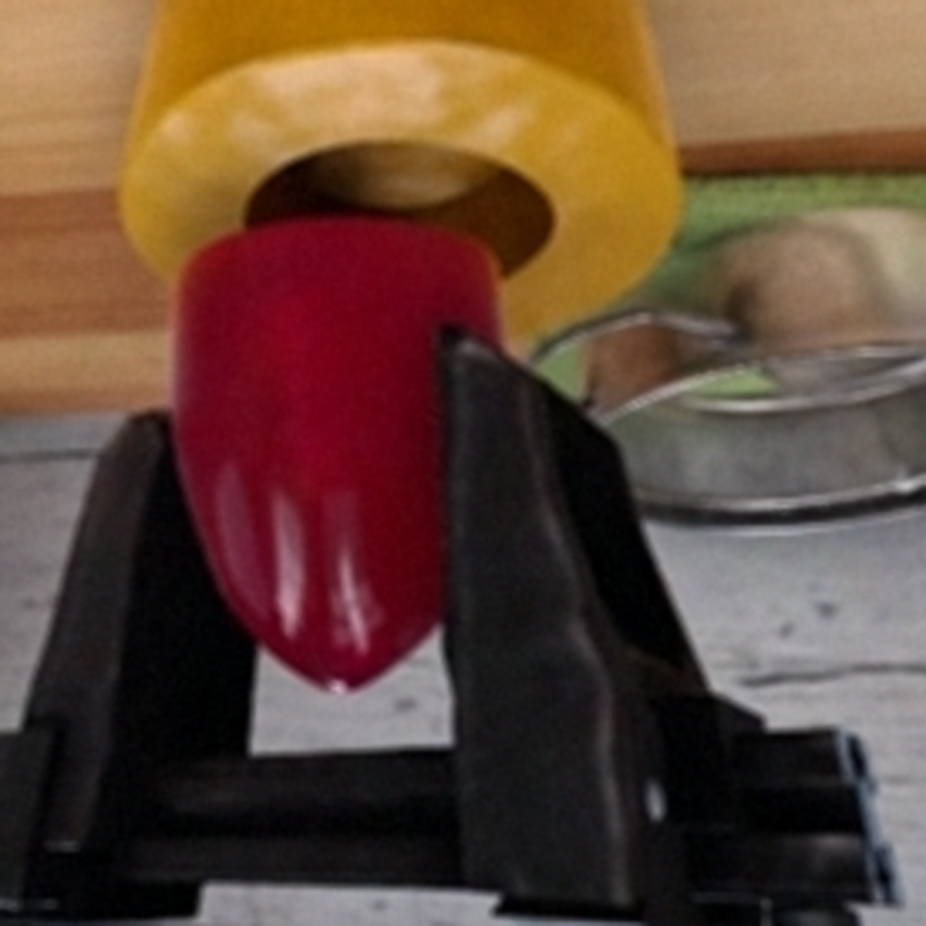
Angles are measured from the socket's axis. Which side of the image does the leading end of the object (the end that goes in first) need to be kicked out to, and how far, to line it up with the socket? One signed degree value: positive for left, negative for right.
-5°
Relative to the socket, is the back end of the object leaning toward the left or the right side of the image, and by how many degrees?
Toward the right side, 5 degrees
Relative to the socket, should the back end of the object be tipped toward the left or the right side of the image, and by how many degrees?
Toward the left side, 5 degrees
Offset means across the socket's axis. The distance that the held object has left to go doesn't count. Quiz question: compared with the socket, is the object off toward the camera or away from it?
Toward it
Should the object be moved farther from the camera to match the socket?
Yes
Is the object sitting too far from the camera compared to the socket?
No
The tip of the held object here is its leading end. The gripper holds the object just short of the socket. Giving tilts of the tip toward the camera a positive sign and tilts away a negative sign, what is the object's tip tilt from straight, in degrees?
+7°
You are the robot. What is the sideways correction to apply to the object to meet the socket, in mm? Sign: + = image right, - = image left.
+8.1 mm
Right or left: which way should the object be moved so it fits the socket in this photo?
right
